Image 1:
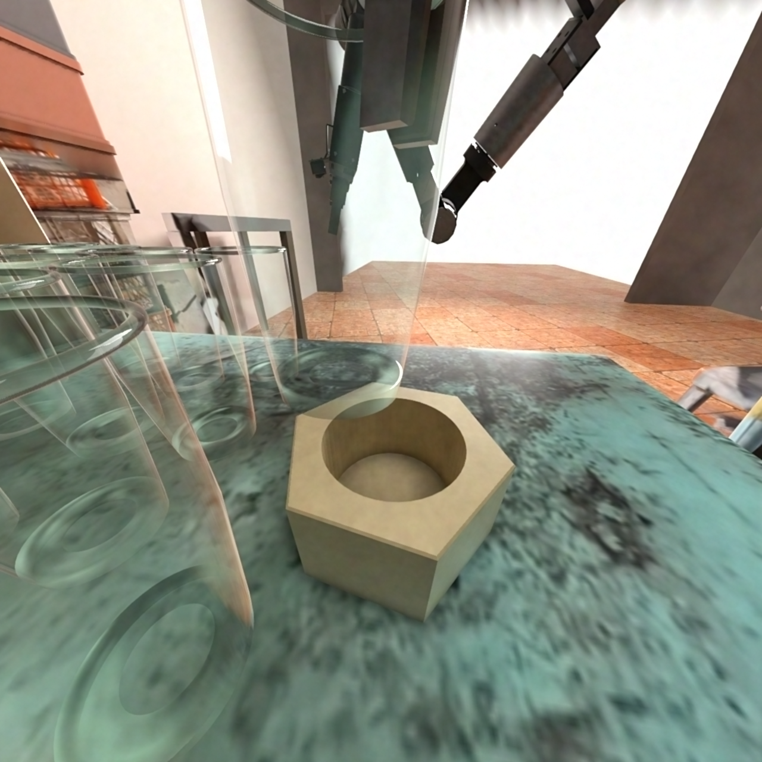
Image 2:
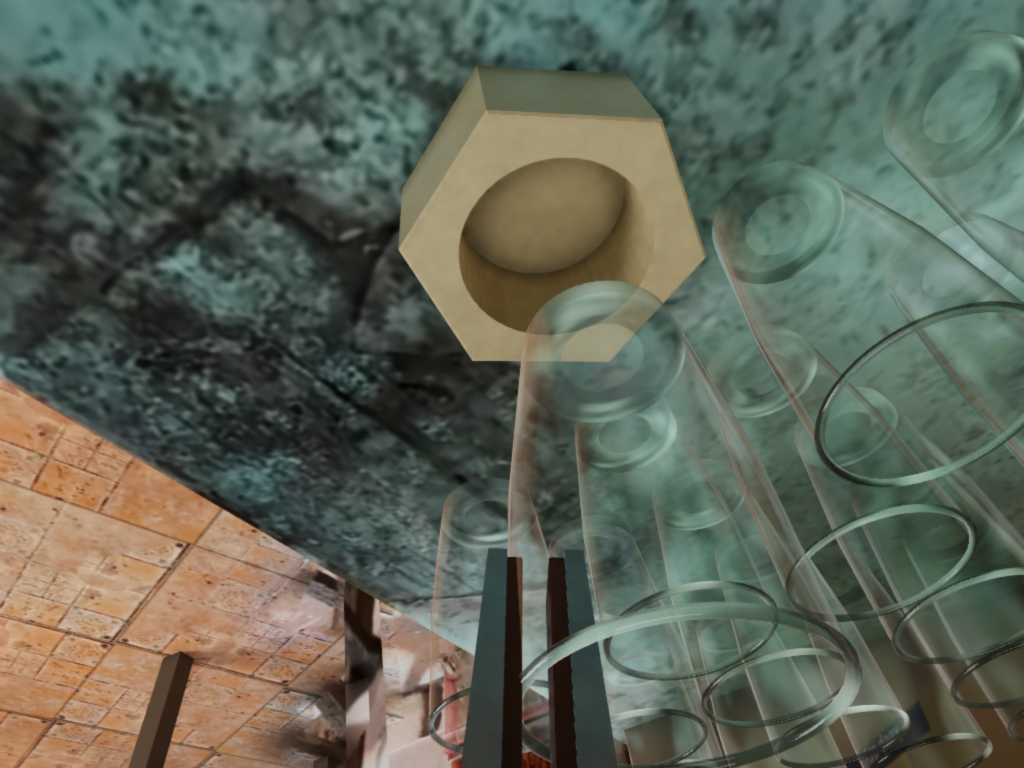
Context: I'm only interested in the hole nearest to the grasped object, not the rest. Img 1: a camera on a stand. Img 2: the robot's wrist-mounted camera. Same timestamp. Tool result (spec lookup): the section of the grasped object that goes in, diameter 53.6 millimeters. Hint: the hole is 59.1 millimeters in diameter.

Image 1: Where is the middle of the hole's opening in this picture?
[393, 437]
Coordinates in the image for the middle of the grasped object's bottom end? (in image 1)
[341, 385]
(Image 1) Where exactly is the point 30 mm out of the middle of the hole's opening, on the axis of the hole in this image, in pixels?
[395, 375]
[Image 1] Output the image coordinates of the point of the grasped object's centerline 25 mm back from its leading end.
[339, 323]
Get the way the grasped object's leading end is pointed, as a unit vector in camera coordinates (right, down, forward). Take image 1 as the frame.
[-0.04, 0.88, 0.47]
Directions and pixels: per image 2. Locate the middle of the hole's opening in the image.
[557, 254]
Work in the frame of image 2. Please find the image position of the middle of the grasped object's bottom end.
[599, 346]
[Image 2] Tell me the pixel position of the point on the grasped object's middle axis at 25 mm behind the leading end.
[612, 401]
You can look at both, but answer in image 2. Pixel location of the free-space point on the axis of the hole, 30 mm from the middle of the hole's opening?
[573, 308]
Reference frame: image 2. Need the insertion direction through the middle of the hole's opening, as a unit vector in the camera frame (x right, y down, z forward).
[-0.10, -0.63, 0.77]
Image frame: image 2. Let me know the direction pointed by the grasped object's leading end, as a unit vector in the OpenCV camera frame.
[-0.04, -0.63, 0.77]
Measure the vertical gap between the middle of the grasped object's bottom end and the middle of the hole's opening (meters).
0.022
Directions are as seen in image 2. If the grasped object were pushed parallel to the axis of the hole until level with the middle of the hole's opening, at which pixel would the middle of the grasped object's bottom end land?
[585, 306]
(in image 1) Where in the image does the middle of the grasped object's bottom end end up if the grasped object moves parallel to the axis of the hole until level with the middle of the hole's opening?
[345, 428]
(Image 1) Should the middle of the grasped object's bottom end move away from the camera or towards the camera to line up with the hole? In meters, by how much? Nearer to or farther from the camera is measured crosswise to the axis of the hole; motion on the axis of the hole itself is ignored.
0.007 m towards
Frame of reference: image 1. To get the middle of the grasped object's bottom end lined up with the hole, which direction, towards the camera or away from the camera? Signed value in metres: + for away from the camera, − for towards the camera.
-0.007
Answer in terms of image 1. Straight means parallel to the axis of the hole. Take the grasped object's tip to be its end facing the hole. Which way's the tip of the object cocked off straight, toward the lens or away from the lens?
Toward
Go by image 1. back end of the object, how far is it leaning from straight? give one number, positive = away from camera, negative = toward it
+2°
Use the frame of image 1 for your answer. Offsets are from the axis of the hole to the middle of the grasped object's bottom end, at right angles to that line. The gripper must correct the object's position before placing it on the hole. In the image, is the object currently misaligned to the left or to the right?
To the left
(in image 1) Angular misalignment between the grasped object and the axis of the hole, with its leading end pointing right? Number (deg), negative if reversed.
-2
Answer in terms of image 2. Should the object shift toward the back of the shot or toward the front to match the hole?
Toward the front
